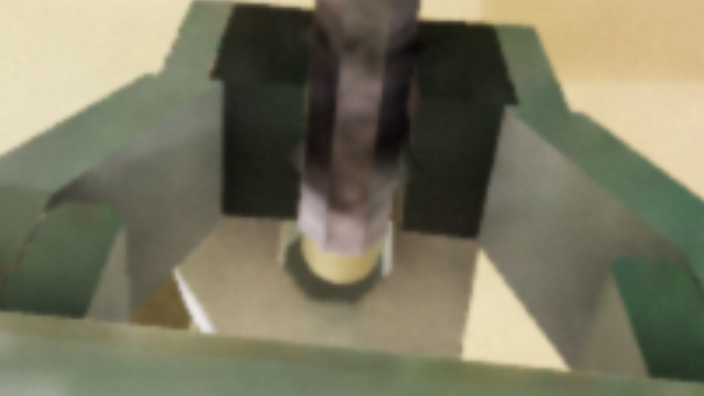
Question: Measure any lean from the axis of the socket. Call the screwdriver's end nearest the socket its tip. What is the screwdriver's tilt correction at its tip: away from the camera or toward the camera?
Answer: The tip needs 20° away from the camera.
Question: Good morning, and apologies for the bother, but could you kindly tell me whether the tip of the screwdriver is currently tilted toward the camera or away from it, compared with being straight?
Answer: Toward
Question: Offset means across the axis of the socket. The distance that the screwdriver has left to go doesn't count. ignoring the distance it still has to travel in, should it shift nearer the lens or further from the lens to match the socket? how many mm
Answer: further from the lens, 2.0 mm
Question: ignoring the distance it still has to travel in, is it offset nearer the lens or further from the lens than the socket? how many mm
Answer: nearer the lens, 2.0 mm
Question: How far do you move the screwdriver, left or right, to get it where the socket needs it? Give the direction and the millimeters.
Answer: 0.7 mm left
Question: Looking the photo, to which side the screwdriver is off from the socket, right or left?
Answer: Right
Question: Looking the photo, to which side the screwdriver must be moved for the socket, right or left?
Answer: Left
